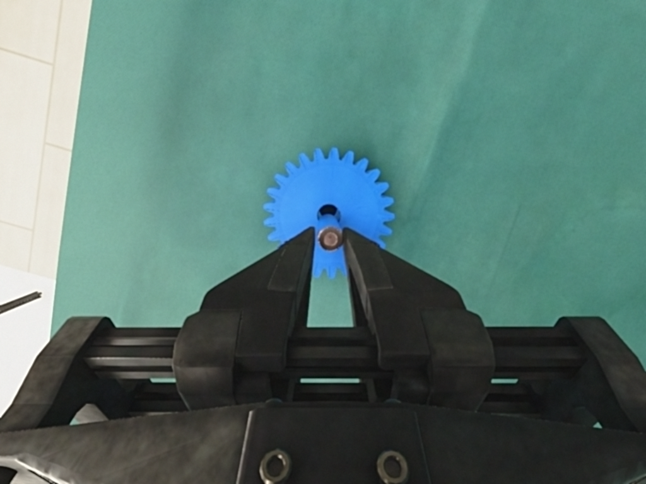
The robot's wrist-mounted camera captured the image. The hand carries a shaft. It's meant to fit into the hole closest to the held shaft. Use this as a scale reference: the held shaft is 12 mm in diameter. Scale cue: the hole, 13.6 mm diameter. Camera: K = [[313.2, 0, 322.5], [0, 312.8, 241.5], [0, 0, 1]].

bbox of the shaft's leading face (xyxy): [318, 214, 337, 233]
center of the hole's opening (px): (328, 215)
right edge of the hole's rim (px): (340, 215)
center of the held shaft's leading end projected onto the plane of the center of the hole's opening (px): (327, 223)
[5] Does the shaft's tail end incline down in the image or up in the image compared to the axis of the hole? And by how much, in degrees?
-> 0 deg
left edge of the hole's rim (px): (317, 215)
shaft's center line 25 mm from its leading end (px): (328, 230)
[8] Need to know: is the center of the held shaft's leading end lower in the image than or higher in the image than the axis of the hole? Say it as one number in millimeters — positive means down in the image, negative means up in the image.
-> 5
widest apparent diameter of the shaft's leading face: 20 px
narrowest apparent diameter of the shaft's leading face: 19 px
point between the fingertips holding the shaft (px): (328, 232)
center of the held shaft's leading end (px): (327, 223)
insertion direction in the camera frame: [0.00, -0.19, 0.98]
